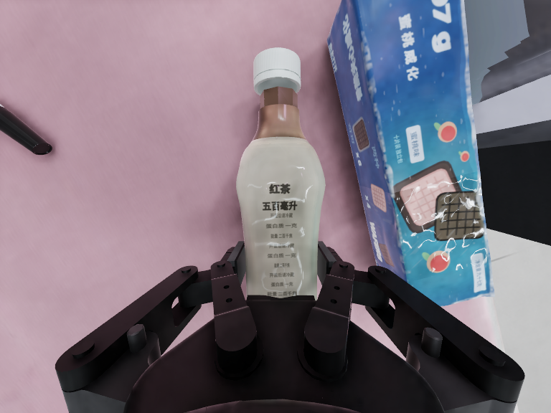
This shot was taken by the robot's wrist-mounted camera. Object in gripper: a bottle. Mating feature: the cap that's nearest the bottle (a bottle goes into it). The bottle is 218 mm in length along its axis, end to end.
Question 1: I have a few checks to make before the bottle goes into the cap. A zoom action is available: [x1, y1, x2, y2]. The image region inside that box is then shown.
[200, 40, 370, 210]
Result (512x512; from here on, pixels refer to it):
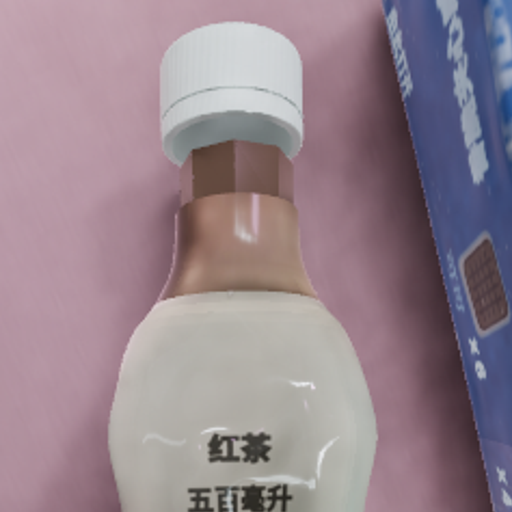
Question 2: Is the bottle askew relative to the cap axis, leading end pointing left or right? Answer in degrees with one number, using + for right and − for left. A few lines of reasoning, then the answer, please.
Leading end at [236, 166]
50 mm back along its center line: [238, 391]
If it were straight, that would be at [240, 391]
The difference has a component of 1.3 px left
At about 4.13 px/mm, that's 1.3 / 4.13 = 0.3 mm
Its tail end leans asin(0.3 / 50) = 0° that way
So: 0
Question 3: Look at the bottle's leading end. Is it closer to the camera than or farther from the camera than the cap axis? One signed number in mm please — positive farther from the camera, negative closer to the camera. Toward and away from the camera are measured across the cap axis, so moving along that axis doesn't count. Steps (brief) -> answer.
Leading end at [236, 166], cap at [232, 148]
Gap along the axis ≈ 3.0 mm
Pushed straight in, it lands at [236, 152]
Its miss has a component of 4.4 px farther from the camera
Scale that way ≈ 2.06 px/mm
Offset = 4.4 / 2.06 = 2.1 mm
So: 2.1
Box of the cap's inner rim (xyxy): [170, 116, 293, 173]
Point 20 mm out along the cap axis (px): [233, 244]
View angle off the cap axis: 67°
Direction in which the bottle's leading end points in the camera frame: [-0.01, -0.99, -0.16]
